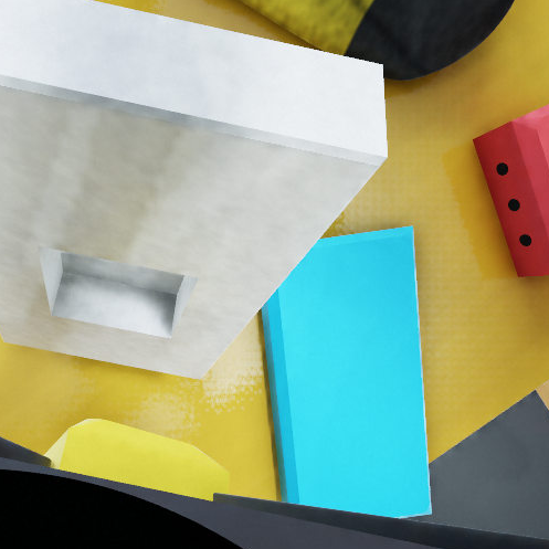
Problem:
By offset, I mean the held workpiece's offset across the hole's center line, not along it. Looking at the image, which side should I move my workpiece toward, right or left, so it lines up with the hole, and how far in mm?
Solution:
Left, 9.5 mm

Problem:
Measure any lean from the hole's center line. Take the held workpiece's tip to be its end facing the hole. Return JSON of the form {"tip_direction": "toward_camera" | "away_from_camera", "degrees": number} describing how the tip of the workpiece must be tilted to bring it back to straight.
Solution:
{"tip_direction": "toward_camera", "degrees": 7}

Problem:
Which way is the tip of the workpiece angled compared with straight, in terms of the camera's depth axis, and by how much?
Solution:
Away from the camera, 7°

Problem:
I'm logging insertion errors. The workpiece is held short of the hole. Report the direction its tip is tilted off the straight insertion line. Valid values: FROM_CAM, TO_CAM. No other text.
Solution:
FROM_CAM
